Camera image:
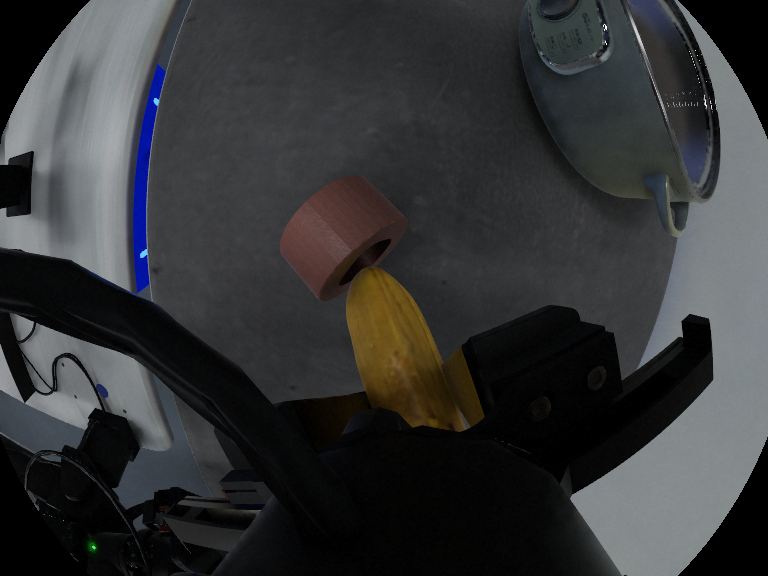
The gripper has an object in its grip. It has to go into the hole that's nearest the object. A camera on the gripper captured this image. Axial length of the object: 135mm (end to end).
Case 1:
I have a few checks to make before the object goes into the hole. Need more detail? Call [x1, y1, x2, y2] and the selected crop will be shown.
[240, 190, 520, 470]
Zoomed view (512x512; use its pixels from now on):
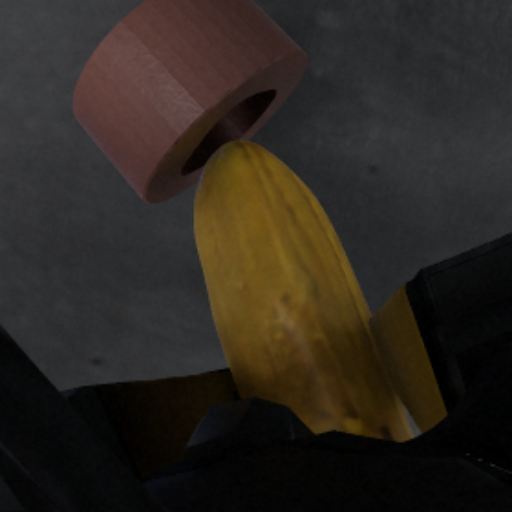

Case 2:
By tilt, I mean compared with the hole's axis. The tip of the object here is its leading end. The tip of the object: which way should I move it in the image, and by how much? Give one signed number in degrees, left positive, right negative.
20.1°

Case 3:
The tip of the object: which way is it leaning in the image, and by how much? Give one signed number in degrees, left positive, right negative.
-20.1°

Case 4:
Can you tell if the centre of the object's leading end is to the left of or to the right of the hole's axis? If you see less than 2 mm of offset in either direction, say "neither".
left

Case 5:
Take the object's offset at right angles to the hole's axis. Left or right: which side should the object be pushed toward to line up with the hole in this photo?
right

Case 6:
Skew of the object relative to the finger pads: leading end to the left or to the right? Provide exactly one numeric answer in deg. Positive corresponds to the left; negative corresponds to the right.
1.3

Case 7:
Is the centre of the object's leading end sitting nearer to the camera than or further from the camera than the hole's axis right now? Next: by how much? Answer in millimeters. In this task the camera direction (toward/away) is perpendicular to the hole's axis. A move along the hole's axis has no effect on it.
Unclear from this view: somewhere between 8.0 mm nearer and 2.0 mm further. I'd look again from closer, or from another side.

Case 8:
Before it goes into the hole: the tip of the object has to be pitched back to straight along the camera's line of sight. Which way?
Toward the lens
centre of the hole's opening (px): (229, 131)
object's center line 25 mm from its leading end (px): (260, 231)
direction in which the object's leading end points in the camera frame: [-0.36, -0.90, 0.25]
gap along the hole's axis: 3.1 mm
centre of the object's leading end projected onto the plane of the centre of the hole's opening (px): (218, 135)
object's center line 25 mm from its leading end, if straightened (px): (290, 214)
